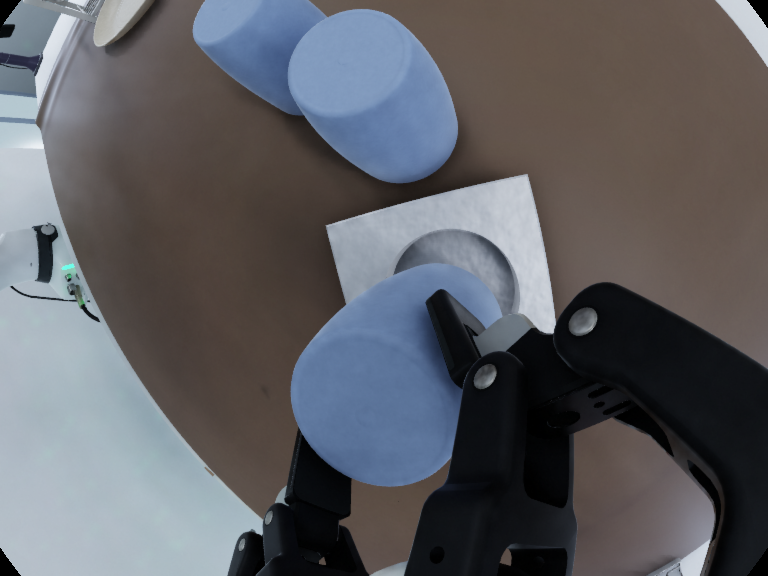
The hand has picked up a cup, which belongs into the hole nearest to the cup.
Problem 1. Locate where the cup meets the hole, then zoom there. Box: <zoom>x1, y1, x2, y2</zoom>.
<zoom>270, 156, 690, 576</zoom>
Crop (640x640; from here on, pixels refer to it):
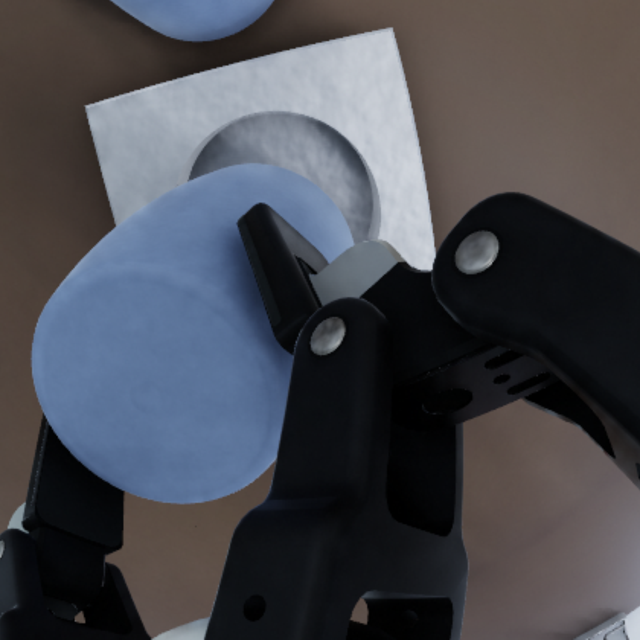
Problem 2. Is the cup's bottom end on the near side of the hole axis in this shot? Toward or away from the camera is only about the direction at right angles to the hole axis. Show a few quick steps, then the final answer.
Leading end at (253, 266), hole at (275, 218)
Gap along the axis ≈ 5.5 mm
Pushed straight in, it lands at (255, 261)
Its miss has a component of 47.0 px to the far side
Scale that way ≈ 2.49 px/mm
Offset = 47.0 / 2.49 = 18.9 mm
=> No
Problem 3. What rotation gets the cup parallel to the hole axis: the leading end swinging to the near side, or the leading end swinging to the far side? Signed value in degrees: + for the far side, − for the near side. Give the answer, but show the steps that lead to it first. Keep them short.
Leading end at (253, 266)
50 mm back along its center line: (220, 307)
If it were straight, that would be at (236, 320)
The difference has a component of 7.1 px to the near side
At about 3.15 px/mm, that's 7.1 / 3.15 = 2.3 mm
Its tail end leans asin(2.3 / 50) = 3° that way, so its leading end points to the far side
=> -3
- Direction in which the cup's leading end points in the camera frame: [0.34, -0.11, 0.93]
